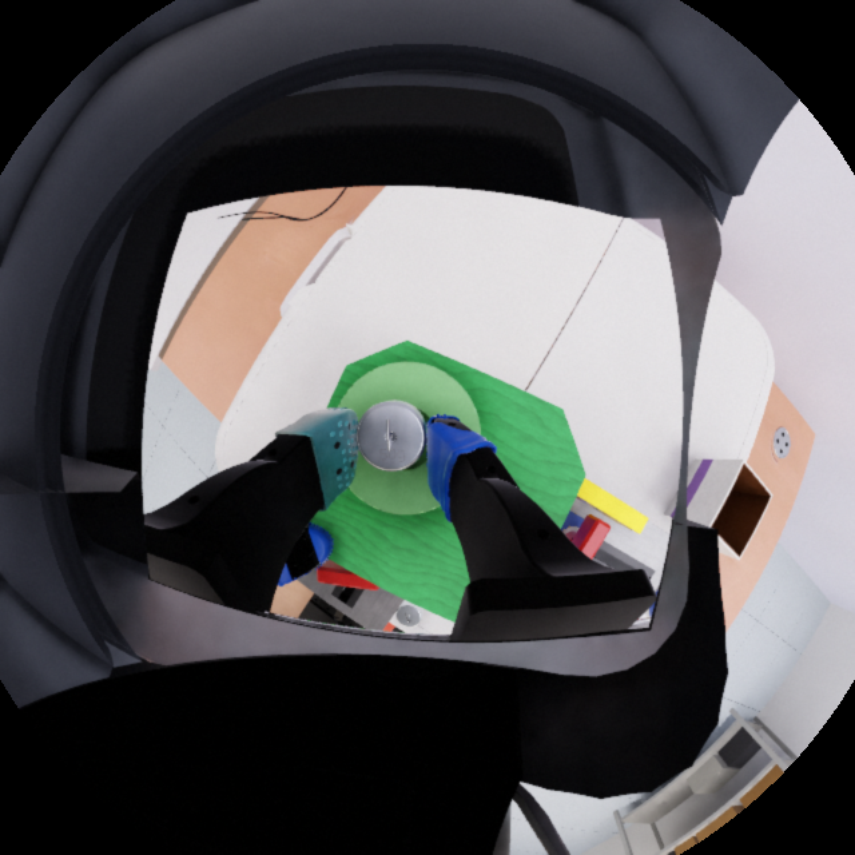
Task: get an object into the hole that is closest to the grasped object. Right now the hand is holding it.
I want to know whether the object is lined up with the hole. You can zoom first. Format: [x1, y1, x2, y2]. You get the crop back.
[330, 370, 480, 520]
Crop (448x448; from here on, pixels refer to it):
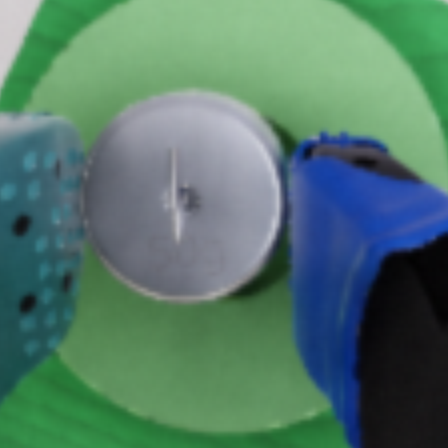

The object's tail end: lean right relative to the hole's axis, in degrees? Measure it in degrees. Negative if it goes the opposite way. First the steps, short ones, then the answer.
Leading end at [195, 185]
20 mm back along its center line: [175, 207]
If it were straight, that would be at [152, 174]
The difference has a component of 22.3 px right
At about 8.79 px/mm, that's 22.3 / 8.79 = 2.5 mm
Its tail end leans asin(2.5 / 20) = 7° that way, so its leading end points left
Answer: 7

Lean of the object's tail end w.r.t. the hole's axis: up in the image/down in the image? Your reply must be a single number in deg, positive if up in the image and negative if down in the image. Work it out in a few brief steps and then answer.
Leading end at [195, 185]
20 mm back along its center line: [175, 207]
If it were straight, that would be at [152, 174]
The difference has a component of 33.0 px down in the image
At about 9.12 px/mm, that's 33.0 / 9.12 = 3.6 mm
Its tail end leans asin(3.6 / 20) = 10° that way, so its leading end points up in the image
Answer: -10
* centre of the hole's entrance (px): [216, 201]
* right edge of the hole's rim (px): [316, 201]
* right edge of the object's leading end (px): [290, 183]
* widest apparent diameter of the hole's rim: 199 px
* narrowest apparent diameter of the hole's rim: 193 px
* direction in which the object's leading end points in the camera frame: [0.01, -0.11, 0.99]

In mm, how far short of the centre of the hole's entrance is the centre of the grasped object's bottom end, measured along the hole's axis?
Hard to tell when looking along the axis: probably 6 to 22 mm. A look from the side would settle it.
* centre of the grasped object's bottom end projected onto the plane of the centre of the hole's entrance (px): [222, 192]
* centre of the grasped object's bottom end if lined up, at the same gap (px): [188, 196]
